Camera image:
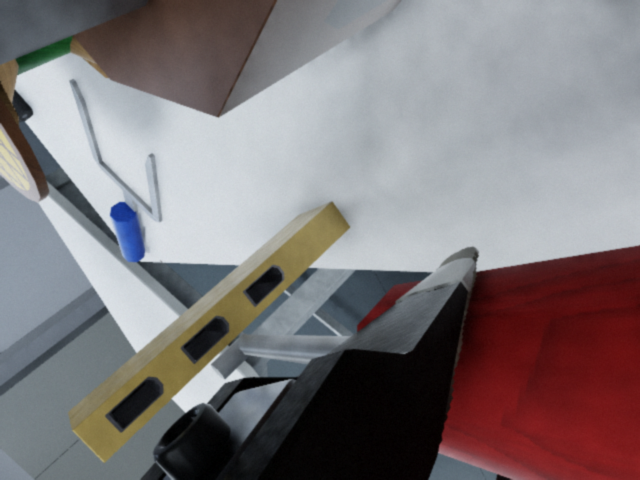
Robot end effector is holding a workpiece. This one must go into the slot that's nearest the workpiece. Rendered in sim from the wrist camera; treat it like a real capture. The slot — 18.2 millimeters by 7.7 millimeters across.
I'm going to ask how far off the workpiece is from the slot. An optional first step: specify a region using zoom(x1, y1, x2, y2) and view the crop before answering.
zoom(140, 260, 320, 440)
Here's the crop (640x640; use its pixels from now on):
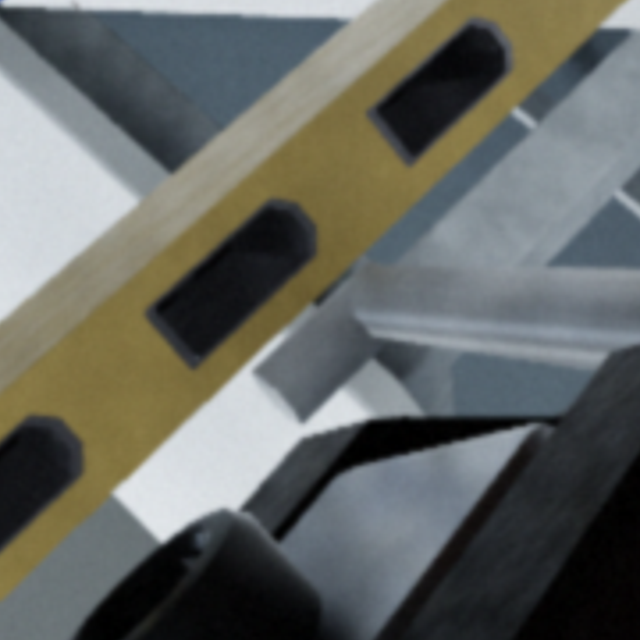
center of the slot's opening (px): (239, 276)
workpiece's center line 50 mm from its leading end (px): (502, 364)
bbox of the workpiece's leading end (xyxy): [251, 266, 400, 414]
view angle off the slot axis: 17°
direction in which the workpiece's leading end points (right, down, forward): [-0.43, 0.18, 0.88]
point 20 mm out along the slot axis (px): (297, 283)
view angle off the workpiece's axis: 15°
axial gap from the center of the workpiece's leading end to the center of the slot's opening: 20.4 mm
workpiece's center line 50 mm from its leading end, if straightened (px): (559, 380)
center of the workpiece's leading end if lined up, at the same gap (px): (299, 284)
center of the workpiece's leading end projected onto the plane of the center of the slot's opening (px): (268, 323)

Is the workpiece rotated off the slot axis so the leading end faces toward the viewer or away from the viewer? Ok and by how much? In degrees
away, 6°

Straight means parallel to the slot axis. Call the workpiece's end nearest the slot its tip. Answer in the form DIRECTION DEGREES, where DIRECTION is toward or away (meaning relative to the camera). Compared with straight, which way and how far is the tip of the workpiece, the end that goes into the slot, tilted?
away 6

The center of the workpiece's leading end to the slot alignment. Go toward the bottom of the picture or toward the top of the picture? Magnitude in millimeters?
up, 4.6 mm

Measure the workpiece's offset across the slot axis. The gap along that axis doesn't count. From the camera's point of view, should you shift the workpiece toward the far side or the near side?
The near side

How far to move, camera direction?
4.5 mm toward the camera.
